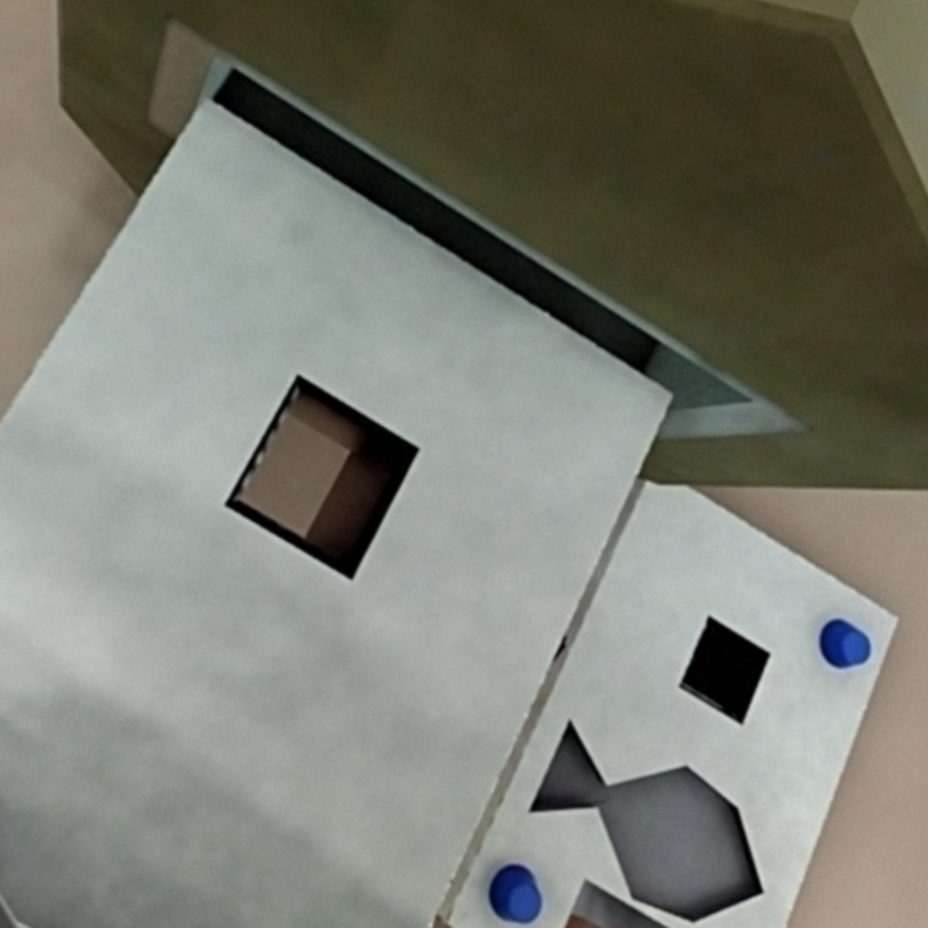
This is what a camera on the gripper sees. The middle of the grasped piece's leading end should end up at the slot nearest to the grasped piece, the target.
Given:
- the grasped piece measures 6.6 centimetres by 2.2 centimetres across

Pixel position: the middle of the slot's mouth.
(444, 258)

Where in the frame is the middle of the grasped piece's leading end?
(413, 265)

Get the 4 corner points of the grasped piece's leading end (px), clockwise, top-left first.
(205, 95), (675, 393), (579, 401), (180, 151)

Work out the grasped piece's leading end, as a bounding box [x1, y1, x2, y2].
[180, 95, 675, 401]

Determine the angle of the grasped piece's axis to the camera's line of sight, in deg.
71 degrees

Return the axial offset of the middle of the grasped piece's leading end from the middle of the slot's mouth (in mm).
1 mm

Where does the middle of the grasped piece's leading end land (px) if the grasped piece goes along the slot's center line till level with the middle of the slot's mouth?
(417, 257)

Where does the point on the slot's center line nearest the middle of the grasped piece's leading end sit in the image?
(439, 267)

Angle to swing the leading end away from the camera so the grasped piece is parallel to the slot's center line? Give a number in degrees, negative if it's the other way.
1

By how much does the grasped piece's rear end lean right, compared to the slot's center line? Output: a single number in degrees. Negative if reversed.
1

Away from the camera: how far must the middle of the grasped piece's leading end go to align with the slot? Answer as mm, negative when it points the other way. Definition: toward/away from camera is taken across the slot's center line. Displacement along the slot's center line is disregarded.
-4

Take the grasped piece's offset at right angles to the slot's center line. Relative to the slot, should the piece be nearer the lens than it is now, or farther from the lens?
Nearer

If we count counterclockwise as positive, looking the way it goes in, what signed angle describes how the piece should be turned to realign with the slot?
2°

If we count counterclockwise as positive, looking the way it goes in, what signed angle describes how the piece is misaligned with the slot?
-2°
